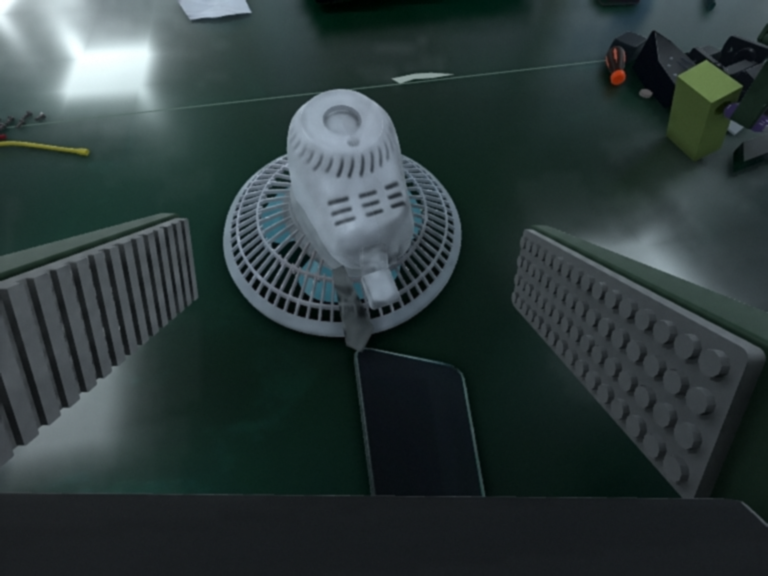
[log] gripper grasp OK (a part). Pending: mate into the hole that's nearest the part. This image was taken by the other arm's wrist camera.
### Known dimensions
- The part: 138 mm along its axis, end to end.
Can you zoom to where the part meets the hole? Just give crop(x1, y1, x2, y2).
crop(668, 70, 768, 170)
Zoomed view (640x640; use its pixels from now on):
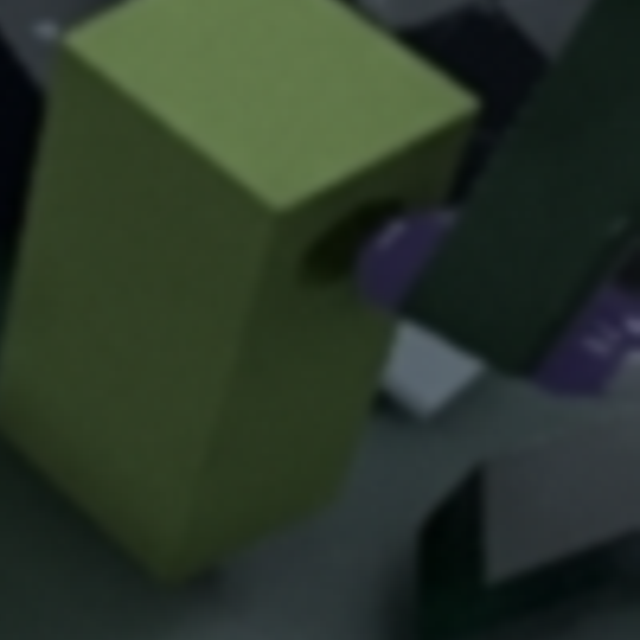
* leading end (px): (386, 245)
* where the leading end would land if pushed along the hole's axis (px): (382, 242)
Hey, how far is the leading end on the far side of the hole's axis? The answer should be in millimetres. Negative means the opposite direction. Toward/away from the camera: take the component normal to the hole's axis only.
7.2
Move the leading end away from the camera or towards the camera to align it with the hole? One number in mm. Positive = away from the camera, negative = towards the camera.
-7.2
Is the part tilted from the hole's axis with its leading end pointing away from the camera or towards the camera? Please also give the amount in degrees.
away, 4°
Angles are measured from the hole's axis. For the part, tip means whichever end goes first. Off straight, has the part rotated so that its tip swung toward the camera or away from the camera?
Away from the camera
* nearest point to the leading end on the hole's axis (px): (351, 247)
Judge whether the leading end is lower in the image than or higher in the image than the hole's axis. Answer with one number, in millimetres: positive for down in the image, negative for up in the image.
-3.0
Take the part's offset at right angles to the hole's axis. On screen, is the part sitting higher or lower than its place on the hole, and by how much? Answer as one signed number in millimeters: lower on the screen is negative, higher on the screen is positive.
+3.0 mm
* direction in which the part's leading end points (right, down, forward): [-0.26, -0.71, 0.66]
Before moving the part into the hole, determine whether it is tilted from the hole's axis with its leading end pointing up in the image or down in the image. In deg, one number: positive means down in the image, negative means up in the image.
8
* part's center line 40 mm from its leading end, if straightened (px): (566, 383)
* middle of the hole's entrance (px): (348, 244)
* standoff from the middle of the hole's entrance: 0.9 mm
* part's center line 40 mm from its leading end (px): (594, 347)
